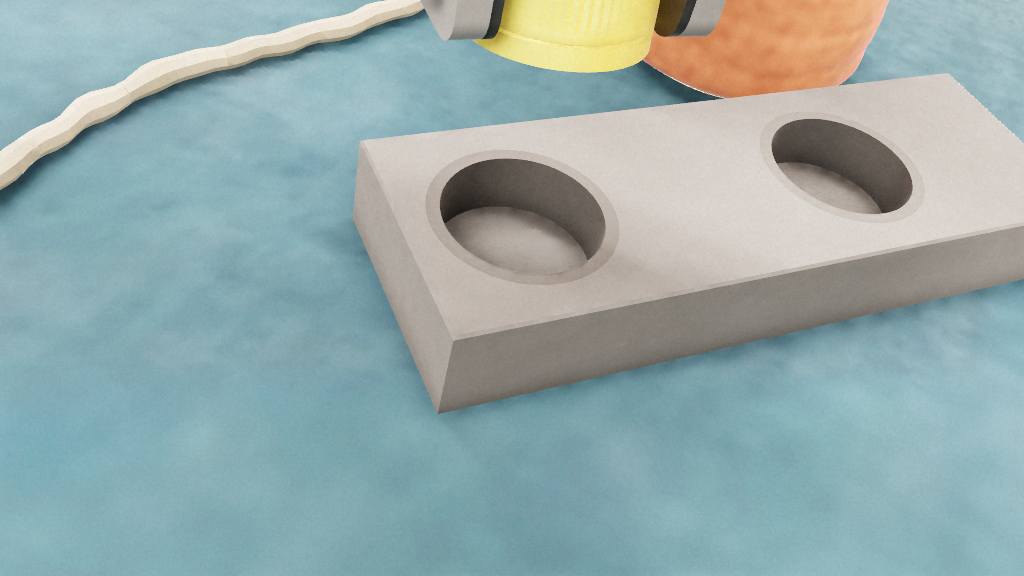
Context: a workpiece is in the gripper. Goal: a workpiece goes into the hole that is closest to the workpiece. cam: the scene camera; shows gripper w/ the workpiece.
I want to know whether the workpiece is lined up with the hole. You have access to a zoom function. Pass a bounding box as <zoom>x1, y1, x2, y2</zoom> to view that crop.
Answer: <zoom>260, 0, 710, 450</zoom>
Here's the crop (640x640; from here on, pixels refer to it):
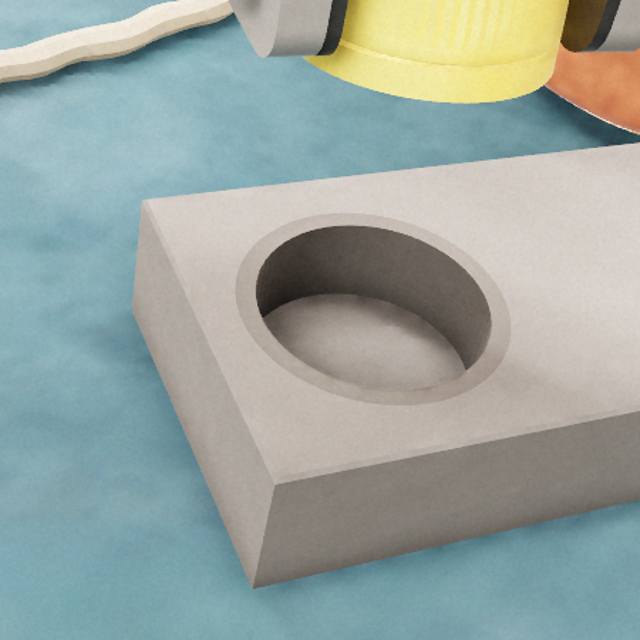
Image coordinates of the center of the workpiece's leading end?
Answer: (419, 42)
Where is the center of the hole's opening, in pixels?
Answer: (374, 303)
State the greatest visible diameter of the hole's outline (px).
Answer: 240 px
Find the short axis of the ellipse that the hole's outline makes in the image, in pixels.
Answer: 158 px
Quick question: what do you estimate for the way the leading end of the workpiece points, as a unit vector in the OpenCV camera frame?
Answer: [-0.14, 0.80, 0.59]
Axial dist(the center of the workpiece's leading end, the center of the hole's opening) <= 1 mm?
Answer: No
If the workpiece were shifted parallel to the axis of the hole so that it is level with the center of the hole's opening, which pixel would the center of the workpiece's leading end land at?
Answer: (355, 302)
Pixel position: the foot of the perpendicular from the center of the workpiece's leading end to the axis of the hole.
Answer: (440, 43)
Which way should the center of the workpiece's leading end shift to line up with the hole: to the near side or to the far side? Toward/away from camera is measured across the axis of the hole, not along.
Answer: Far side
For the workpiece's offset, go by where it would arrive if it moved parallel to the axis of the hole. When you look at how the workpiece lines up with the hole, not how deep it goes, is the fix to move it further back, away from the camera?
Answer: Yes
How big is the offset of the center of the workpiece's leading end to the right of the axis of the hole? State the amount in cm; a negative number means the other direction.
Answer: -0.2
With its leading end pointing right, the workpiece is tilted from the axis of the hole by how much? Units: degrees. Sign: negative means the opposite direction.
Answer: +4
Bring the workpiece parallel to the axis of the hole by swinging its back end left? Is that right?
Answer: No
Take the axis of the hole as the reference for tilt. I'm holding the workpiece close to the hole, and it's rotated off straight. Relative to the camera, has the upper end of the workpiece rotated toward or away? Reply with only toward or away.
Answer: away
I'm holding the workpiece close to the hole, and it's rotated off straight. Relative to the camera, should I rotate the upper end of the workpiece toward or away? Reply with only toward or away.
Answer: toward
